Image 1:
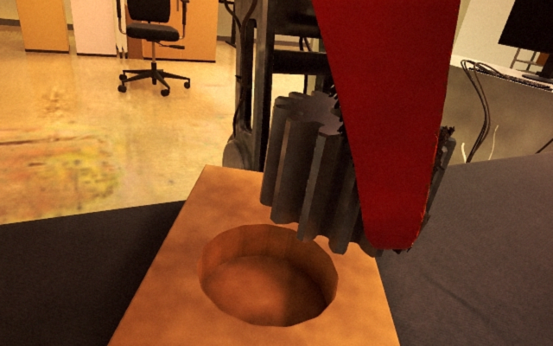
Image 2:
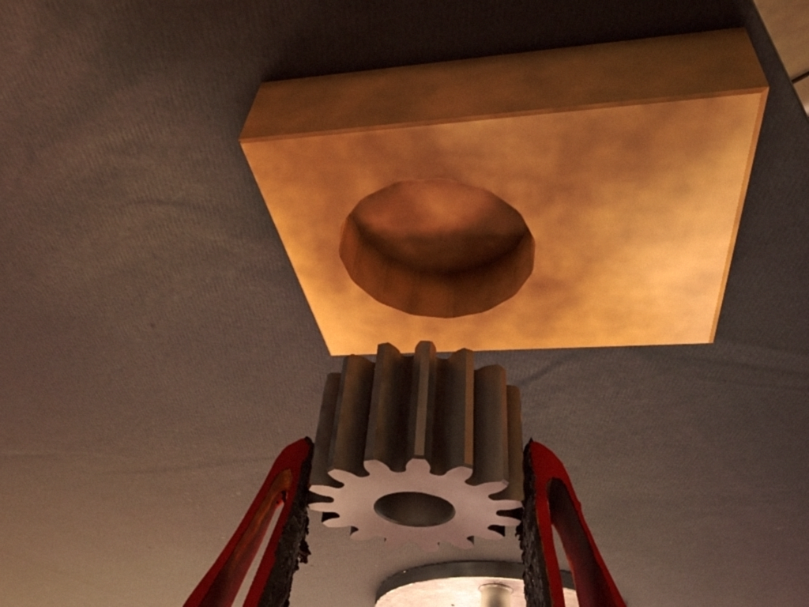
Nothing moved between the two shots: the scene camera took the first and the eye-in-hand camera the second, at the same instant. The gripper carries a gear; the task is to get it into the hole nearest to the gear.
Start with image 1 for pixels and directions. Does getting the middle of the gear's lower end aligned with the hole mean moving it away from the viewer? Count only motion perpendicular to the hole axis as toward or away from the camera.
yes

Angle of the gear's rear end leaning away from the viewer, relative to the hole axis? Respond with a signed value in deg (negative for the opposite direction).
2

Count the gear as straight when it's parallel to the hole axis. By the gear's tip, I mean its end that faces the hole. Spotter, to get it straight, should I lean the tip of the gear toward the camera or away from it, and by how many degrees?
Away from the camera, 2°

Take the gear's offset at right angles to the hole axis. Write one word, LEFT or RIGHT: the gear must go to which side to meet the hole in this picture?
LEFT

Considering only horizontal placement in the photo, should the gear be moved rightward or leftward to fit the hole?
It should be moved leftward.

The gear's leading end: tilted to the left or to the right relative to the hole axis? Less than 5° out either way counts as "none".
none

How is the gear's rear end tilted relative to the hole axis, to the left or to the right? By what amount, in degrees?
0°
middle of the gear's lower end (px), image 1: (337, 205)
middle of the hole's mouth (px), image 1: (268, 266)
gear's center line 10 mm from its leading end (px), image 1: (346, 172)
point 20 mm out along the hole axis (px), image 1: (277, 214)
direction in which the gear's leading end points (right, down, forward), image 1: [-0.15, 0.89, 0.44]
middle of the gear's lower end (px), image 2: (421, 398)
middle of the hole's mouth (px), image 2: (435, 255)
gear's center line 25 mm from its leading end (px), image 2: (414, 508)
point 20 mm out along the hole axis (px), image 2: (429, 324)
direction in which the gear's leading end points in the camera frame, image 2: [0.07, -0.76, 0.64]
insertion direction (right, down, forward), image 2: [0.10, -0.76, 0.65]
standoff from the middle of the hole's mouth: 27.9 mm
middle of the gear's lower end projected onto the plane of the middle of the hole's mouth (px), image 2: (431, 301)
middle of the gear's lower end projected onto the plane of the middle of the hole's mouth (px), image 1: (318, 281)

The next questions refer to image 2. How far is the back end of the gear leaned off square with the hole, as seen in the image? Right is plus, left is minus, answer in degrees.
2°

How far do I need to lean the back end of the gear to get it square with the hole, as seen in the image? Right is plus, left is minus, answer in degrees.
-2°
